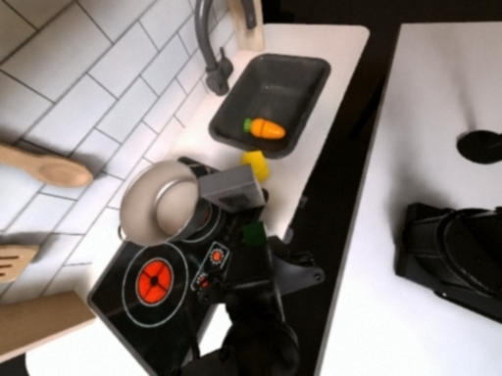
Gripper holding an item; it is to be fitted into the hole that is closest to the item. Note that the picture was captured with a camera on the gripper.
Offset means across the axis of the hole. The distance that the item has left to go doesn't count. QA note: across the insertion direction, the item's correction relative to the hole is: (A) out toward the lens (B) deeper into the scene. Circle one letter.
A
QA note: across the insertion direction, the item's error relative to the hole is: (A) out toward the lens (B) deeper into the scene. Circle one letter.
B
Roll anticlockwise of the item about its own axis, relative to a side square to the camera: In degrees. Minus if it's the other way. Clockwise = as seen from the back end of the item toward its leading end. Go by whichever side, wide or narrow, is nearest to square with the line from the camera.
7.8
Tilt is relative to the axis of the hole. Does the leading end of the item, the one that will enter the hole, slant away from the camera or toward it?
away
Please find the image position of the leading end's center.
[255, 226]
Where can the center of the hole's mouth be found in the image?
[235, 200]
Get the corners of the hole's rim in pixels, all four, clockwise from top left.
[217, 199], [243, 192], [251, 202], [230, 207]
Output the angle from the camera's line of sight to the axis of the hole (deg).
71.9
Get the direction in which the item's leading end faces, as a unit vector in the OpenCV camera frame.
[-0.20, -0.87, 0.45]
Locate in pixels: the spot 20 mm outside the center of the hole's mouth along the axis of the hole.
[238, 216]
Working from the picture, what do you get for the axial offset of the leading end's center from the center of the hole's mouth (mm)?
31.3
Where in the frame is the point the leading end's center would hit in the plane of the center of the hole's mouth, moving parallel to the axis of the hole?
[250, 203]
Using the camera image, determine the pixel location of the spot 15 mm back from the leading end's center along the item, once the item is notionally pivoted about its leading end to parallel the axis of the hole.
[257, 238]
